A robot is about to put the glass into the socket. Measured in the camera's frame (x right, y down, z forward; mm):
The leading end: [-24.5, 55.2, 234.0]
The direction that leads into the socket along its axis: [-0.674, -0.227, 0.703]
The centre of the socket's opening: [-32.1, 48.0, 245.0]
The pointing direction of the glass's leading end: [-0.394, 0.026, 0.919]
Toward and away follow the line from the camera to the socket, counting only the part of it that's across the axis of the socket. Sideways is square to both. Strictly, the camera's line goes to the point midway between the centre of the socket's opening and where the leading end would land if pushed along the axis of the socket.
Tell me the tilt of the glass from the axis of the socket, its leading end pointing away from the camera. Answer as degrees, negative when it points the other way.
25
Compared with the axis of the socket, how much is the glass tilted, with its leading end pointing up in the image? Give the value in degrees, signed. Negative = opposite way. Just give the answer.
0
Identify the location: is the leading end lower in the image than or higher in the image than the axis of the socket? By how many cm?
lower, 0.5 cm
